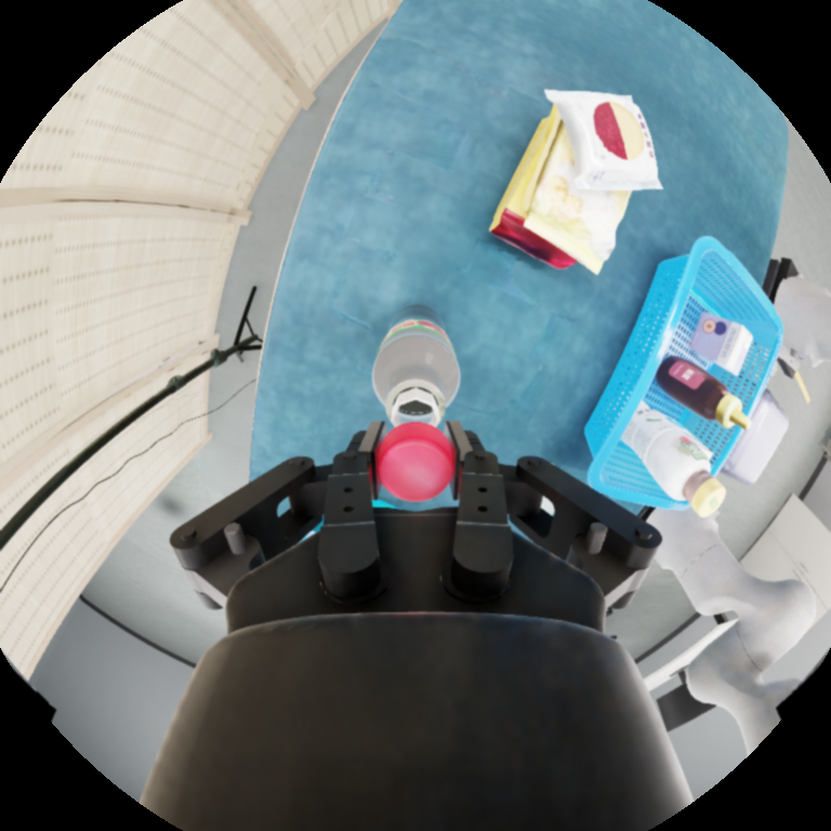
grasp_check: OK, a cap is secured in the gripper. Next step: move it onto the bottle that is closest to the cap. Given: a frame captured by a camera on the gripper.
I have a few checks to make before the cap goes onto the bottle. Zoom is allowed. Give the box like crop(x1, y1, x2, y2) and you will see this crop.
crop(330, 380, 460, 510)
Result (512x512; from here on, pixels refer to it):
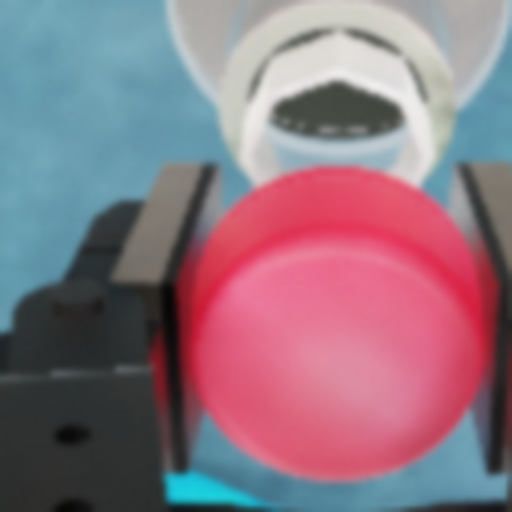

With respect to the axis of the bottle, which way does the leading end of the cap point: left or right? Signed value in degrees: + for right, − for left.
0

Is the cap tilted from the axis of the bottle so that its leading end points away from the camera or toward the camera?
Away

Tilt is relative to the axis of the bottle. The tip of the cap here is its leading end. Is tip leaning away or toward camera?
away

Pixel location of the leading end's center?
[336, 296]

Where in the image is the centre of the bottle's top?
[336, 156]

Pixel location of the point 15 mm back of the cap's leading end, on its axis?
[337, 363]

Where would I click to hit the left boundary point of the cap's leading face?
[196, 294]

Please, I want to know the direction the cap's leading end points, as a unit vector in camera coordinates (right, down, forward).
[0.00, -0.34, 0.94]

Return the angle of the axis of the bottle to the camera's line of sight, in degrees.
27°

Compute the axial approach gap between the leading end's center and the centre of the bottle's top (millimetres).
32 mm

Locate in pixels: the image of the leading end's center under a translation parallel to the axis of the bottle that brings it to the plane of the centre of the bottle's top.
[338, 160]

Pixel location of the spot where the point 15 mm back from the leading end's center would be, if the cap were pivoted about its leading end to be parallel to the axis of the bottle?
[335, 379]
